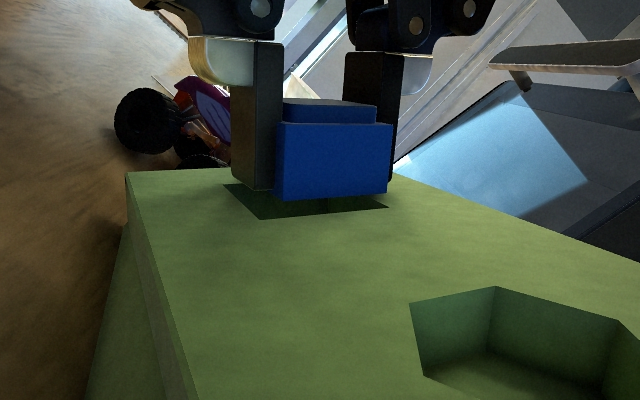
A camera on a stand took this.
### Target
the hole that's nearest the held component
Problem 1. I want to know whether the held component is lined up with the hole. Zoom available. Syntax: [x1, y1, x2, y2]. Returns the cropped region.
[80, 0, 420, 340]
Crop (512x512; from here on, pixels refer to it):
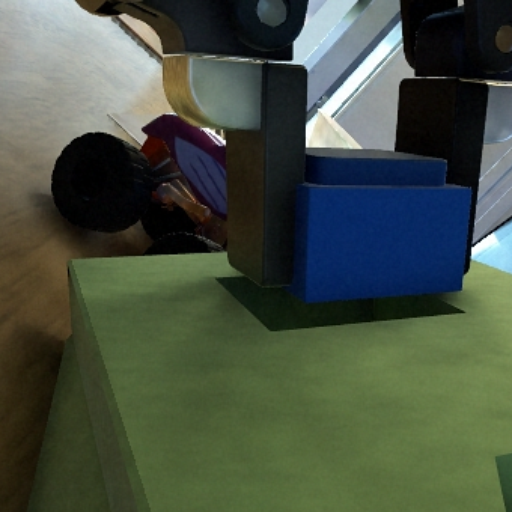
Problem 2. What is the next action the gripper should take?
Roll the held component 2° clockwise, as seen from its tail end. Move the held component 2.8 mm left and 8.6 mm closer to the camera. Then slide it straight in.
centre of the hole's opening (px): (332, 294)
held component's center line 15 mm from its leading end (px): (352, 199)
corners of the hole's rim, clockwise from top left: (213, 277), (375, 268), (466, 312), (270, 331)
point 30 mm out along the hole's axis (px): (338, 127)
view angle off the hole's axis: 75°
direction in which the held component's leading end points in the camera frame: [-0.06, 0.96, 0.26]
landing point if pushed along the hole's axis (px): (347, 283)
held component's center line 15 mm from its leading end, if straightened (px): (351, 199)
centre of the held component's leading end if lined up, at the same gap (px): (332, 286)
